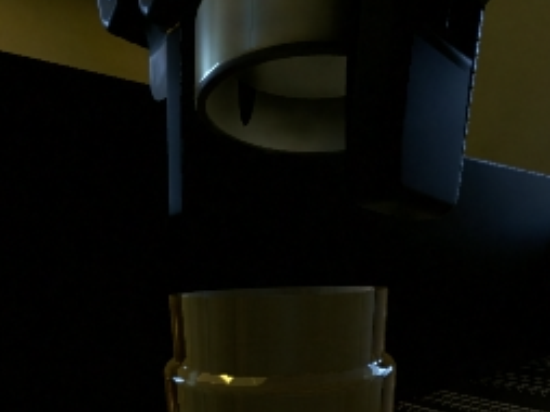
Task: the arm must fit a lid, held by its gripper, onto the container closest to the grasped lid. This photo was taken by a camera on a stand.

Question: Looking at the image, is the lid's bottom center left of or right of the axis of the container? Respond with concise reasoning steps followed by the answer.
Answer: Bottom at (313, 117), container at (277, 352)
Gap along the axis ≈ 42.0 mm
Pushed straight on, it lands at (311, 341)
Its miss has a component of 33.9 px right
Scale that way ≈ 4.92 px/mm
Offset = 33.9 / 4.92 = 6.9 mm
Answer: right

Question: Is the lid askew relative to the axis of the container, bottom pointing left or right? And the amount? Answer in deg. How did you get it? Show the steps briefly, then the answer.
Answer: Bottom at (313, 117)
10 mm back along its center line: (317, 55)
If it were straight, that would be at (314, 53)
The difference has a component of 3.6 px right
At about 5.6 px/mm, that's 3.6 / 5.6 = 0.6 mm
Its top leans asin(0.6 / 10) = 3° that way, so its bottom points left
Answer: left, 3°

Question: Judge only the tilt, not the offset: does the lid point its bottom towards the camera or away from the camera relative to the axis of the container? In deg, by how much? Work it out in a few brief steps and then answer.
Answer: If it were straight, the lid would be seen about 107° from end-on
It's seen about 111° from end-on
Its top leans 111 - 107 = 4° away from the camera, so its bottom points towards the camera
Answer: towards, 4°

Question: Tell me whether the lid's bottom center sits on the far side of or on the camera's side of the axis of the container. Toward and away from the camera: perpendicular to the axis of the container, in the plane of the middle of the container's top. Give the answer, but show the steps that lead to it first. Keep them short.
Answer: Bottom at (313, 117), container at (277, 352)
Gap along the axis ≈ 42.0 mm
Pushed straight on, it lands at (311, 341)
Its miss has a component of 10.1 px away from the camera
Scale that way ≈ 0.83 px/mm
Offset = 10.1 / 0.83 = 12.2 mm
Answer: far side

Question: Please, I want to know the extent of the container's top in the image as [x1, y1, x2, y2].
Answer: [166, 336, 391, 378]

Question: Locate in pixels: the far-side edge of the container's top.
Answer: (281, 336)

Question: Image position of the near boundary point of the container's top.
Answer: (271, 379)

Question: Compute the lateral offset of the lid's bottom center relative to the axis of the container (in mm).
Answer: 13.9 mm
